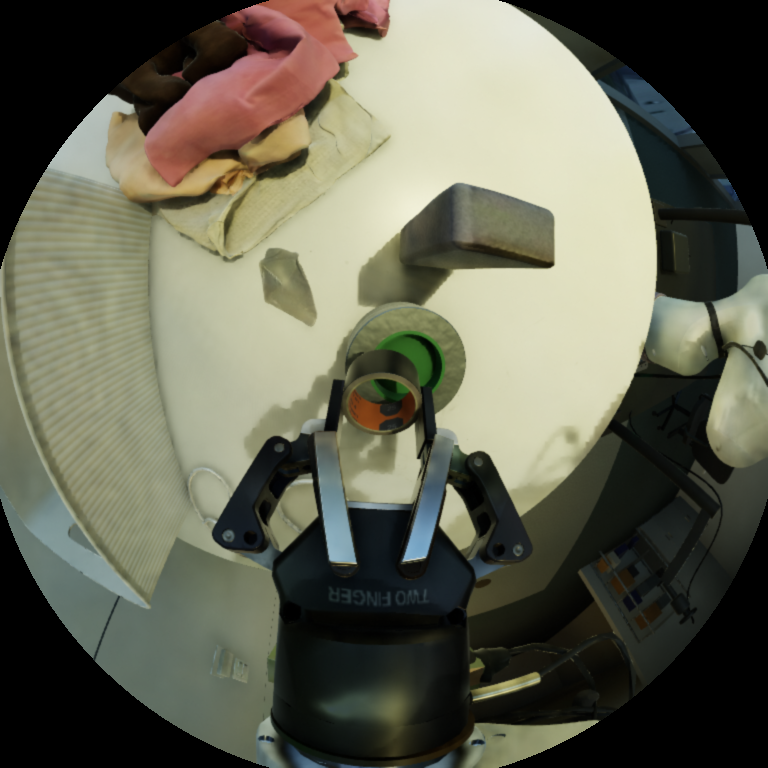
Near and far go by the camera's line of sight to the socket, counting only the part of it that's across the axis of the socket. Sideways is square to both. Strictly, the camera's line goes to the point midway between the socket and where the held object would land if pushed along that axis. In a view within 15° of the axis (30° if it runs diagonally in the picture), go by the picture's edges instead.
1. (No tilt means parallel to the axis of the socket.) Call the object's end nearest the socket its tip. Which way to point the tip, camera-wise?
Away from the camera.
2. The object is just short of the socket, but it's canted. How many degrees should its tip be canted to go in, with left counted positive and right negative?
+11°
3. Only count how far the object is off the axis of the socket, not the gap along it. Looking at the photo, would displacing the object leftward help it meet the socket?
No
